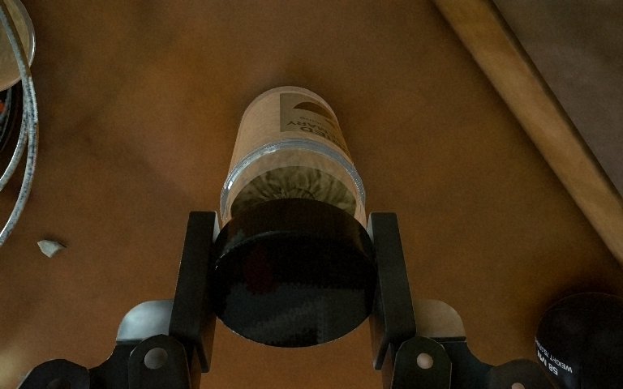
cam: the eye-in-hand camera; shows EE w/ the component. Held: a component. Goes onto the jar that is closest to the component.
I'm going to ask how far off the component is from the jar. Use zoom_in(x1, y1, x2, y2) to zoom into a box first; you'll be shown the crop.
zoom_in(110, 59, 440, 389)
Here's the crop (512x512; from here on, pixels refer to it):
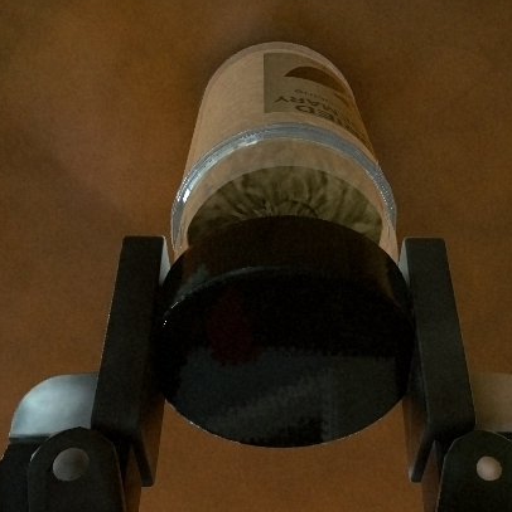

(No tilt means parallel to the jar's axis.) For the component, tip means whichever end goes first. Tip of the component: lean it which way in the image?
Left

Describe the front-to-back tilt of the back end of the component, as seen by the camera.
Leaning away from the camera

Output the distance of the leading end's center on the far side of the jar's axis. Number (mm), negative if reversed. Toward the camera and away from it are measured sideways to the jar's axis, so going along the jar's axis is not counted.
7

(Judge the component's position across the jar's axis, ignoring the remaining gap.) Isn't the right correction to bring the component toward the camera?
Yes

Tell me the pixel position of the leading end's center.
(284, 313)

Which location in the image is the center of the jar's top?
(287, 263)

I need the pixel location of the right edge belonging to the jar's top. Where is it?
(399, 257)

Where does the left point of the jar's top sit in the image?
(173, 270)

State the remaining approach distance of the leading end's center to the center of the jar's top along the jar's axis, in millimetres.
5 mm

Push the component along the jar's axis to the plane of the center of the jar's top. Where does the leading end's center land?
(284, 298)

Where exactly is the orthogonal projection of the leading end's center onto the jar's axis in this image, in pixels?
(288, 277)
